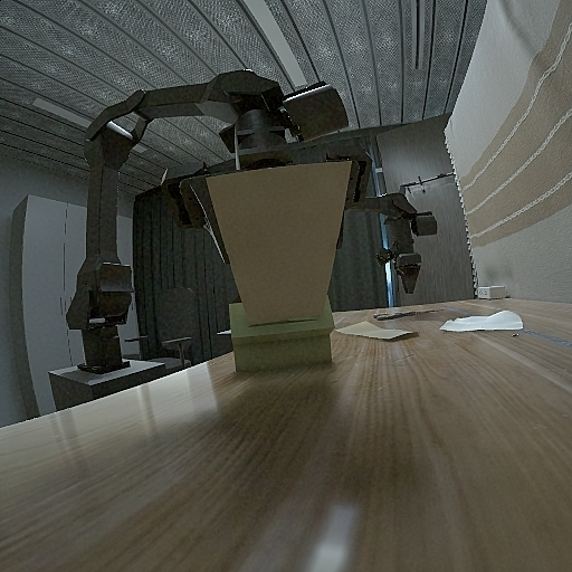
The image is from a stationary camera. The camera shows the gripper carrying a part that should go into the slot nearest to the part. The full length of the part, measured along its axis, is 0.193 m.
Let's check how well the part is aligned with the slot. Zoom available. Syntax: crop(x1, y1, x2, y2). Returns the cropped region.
crop(180, 130, 440, 390)
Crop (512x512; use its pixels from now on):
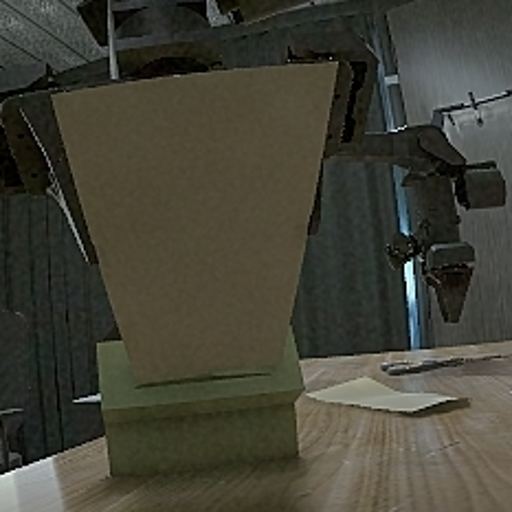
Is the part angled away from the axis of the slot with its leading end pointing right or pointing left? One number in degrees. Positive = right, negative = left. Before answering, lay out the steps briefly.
Leading end at (209, 373)
50 mm back along its center line: (207, 329)
If it were straight, that would be at (221, 334)
The difference has a component of 14.2 px left
At about 2.11 px/mm, that's 14.2 / 2.11 = 6.7 mm
Its tail end leans asin(6.7 / 50) = 8° that way, so its leading end points right
So: 8
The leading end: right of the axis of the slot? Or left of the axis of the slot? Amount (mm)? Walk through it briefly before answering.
Leading end at (209, 373), slot at (207, 378)
Gap along the axis ≈ 10.3 mm
Pushed straight in, it lands at (207, 379)
Its miss has a component of 0.5 px right
Scale that way ≈ 1.75 px/mm
Offset = 0.5 / 1.75 = 0.3 mm
So: right, 0.3 mm
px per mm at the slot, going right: 1.7
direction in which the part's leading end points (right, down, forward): [0.02, 0.52, 0.85]
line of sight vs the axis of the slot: 22°
